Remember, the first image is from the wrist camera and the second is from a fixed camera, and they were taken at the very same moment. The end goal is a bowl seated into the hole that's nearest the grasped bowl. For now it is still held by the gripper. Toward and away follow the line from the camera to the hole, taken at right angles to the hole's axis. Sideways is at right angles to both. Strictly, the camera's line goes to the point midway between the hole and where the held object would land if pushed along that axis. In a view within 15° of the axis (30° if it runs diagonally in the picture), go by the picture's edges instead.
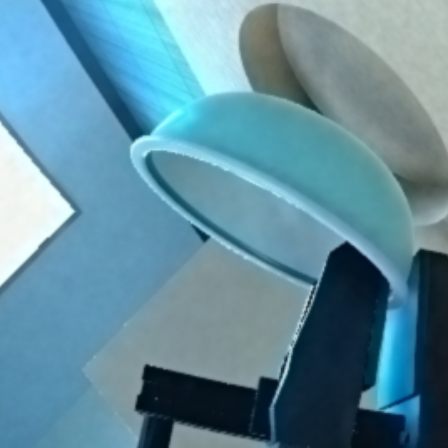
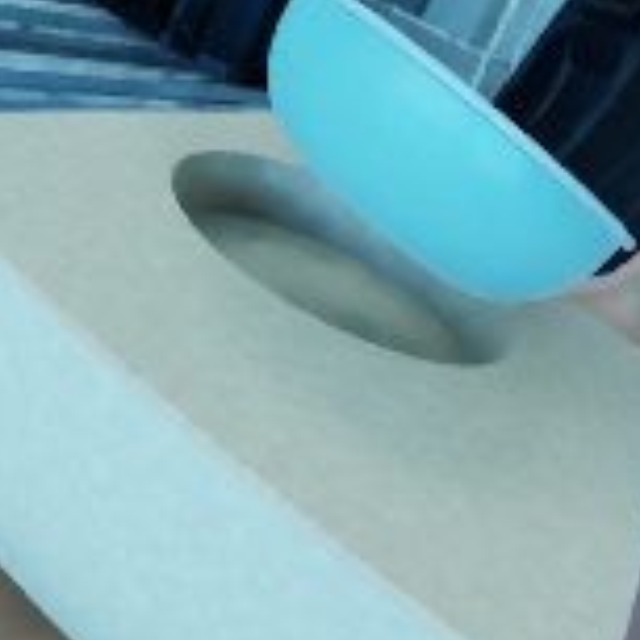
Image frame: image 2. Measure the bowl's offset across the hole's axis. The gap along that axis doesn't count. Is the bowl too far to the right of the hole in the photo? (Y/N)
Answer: Y

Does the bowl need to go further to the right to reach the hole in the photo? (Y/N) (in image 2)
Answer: N

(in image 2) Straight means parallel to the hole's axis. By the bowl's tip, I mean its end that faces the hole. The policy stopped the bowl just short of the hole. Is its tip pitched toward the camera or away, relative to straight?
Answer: Its tip is pitched toward the camera.

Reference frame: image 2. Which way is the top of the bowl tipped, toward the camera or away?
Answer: away

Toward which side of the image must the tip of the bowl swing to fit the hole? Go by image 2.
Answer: Right

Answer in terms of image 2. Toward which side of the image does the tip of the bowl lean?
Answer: Left

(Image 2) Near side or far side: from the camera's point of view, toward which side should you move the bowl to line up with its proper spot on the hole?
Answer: Far side

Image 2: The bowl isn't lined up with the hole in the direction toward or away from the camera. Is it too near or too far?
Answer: Too near
